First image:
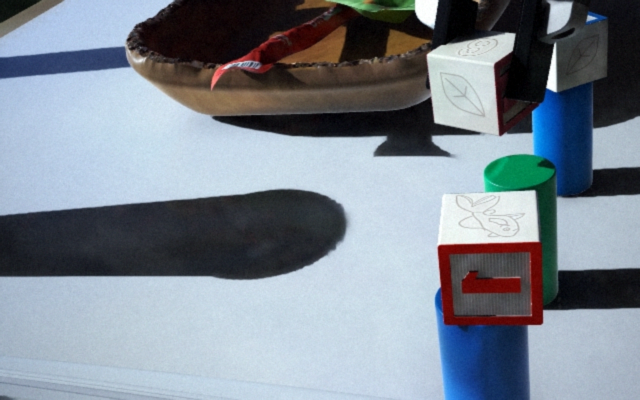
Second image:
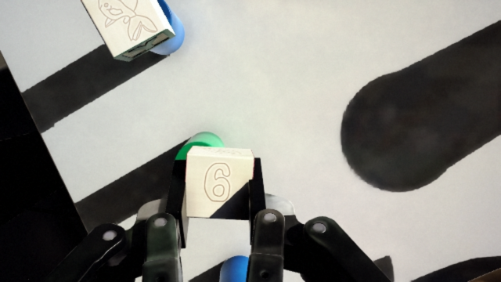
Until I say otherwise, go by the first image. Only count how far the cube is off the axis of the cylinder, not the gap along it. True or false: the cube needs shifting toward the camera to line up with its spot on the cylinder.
True
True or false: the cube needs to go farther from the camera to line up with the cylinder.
False
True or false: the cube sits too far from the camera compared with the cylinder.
True
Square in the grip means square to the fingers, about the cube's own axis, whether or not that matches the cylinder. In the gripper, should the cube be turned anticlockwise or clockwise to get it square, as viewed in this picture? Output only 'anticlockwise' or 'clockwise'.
anticlockwise
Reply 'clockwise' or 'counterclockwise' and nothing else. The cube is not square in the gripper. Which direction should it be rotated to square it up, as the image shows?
counterclockwise
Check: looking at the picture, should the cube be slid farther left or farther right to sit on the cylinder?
Farther right
